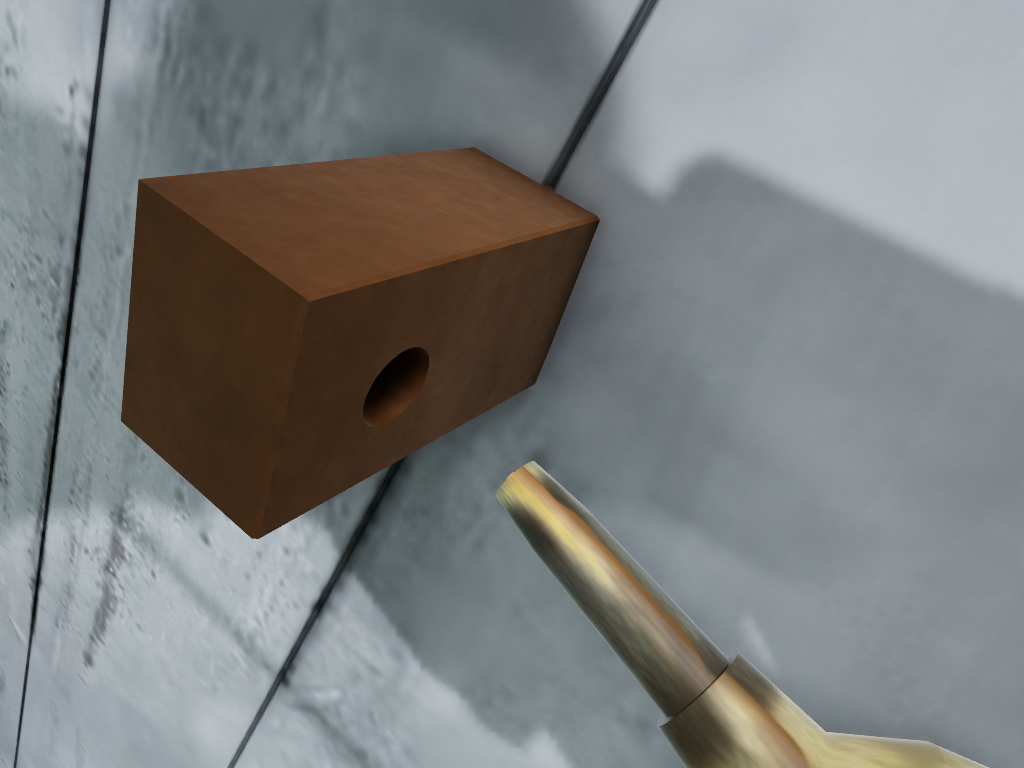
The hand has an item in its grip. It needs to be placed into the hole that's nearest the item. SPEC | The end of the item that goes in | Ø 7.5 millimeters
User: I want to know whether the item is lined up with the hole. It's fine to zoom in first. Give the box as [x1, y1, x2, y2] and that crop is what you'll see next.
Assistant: [270, 230, 780, 740]
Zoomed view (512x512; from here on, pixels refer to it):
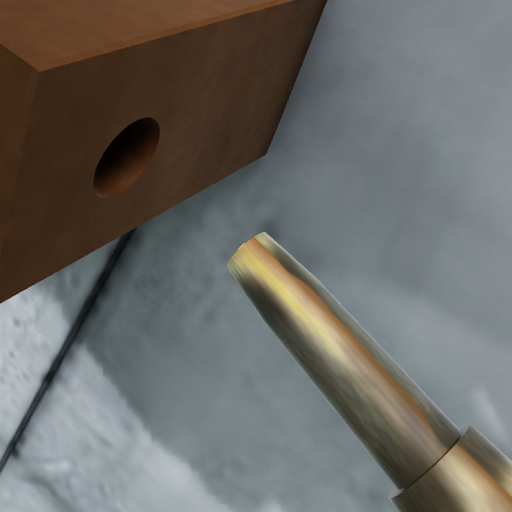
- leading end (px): [241, 244]
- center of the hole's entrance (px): [127, 158]
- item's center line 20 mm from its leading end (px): [367, 391]
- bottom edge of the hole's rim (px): [99, 196]
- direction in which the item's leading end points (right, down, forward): [-0.64, -0.71, 0.31]
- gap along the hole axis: 13.7 mm
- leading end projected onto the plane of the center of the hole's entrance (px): [148, 176]
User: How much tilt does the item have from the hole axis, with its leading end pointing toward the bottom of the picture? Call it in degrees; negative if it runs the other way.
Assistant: -13
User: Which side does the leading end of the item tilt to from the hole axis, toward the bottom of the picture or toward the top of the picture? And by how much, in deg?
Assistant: up, 13°
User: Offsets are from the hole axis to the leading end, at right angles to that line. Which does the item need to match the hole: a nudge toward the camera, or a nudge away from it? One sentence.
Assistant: It needs a nudge toward the camera.
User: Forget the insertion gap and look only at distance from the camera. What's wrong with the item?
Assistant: Too far from the camera.
